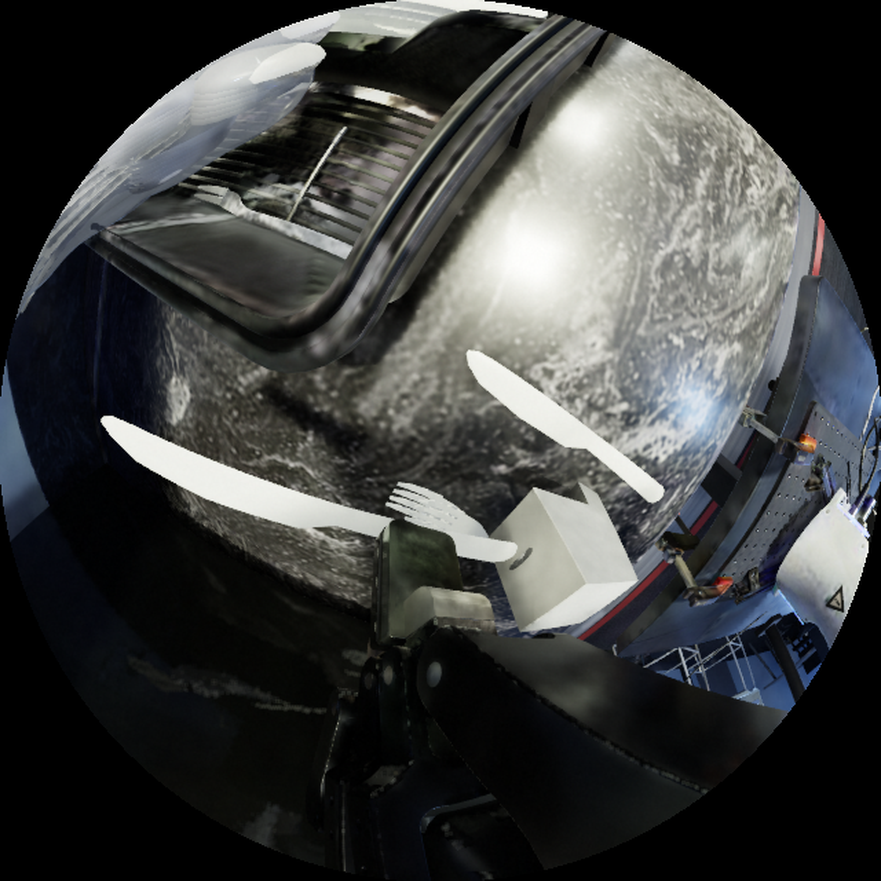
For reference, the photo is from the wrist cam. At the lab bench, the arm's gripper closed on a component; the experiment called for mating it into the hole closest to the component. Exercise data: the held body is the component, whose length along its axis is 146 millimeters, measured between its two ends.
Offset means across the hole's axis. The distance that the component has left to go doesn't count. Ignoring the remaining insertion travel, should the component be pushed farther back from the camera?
No.
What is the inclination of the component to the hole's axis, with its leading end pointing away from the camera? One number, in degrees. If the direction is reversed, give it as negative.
+1
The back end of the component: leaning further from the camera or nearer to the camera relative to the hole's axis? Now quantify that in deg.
Nearer, 1 degree
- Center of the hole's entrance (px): (521, 559)
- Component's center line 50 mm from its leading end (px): (395, 533)
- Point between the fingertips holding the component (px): (413, 533)
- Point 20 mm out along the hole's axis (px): (481, 555)
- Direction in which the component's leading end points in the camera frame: [0.84, 0.32, 0.43]
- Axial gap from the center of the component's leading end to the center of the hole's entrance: 3 mm
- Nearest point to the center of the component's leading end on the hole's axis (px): (516, 559)
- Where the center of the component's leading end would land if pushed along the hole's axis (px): (517, 554)
